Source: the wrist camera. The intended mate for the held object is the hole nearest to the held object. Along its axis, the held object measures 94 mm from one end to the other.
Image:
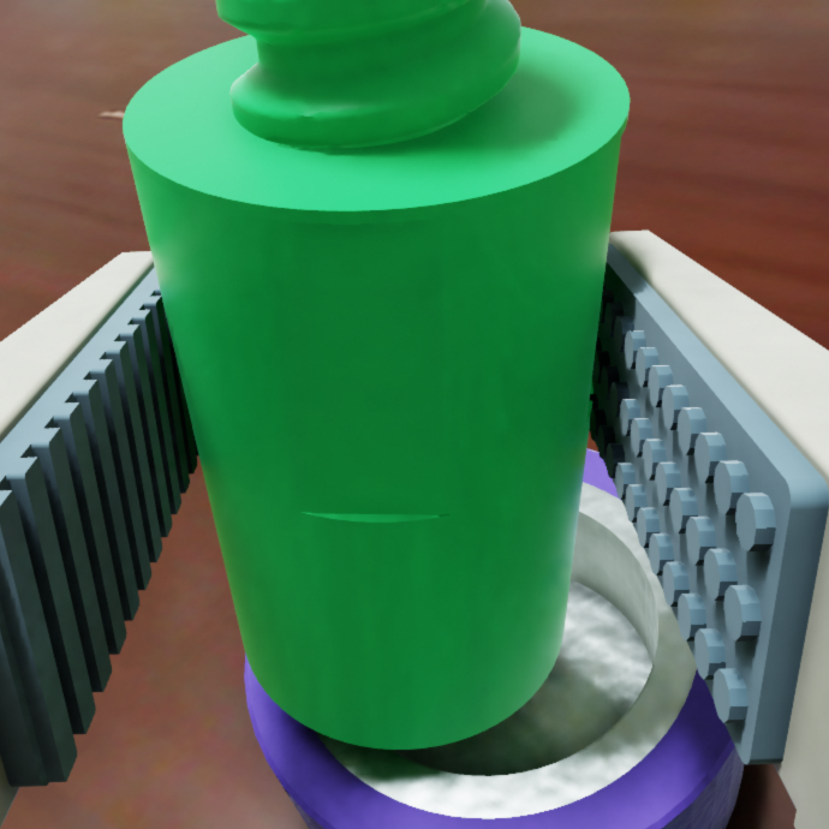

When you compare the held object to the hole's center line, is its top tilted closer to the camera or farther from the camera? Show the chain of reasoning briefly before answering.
If it were straight, the held object would be seen about 36° from end-on
It's seen about 40° from end-on
Its top leans 40 - 36 = 4° farther from the camera, so its lower end points closer to the camera
Answer: farther
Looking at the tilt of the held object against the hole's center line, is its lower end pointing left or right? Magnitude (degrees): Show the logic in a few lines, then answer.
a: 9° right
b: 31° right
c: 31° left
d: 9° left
Lower end at (402, 606)
50 mm back along its center line: (384, 271)
If it were straight, that would be at (304, 303)
The difference has a component of 85.2 px right
At about 10.53 px/mm, that's 85.2 / 10.53 = 8.1 mm
Its top leans asin(8.1 / 50) = 9° that way, so its lower end points left
Answer: d
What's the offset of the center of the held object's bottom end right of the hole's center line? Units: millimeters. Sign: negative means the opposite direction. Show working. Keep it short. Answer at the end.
Lower end at (402, 606), hole at (488, 619)
Gap along the axis ≈ 5.7 mm
Pushed straight in, it lands at (409, 630)
Its miss has a component of 78.7 px left
Scale that way ≈ 7.43 px/mm
Offset = 78.7 / 7.43 = 10.6 mm
Answer: -10.6
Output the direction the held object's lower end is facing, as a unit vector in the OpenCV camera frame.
[0.04, 0.75, 0.66]
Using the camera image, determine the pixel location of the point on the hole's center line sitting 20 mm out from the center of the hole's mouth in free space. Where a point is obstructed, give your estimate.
(468, 525)
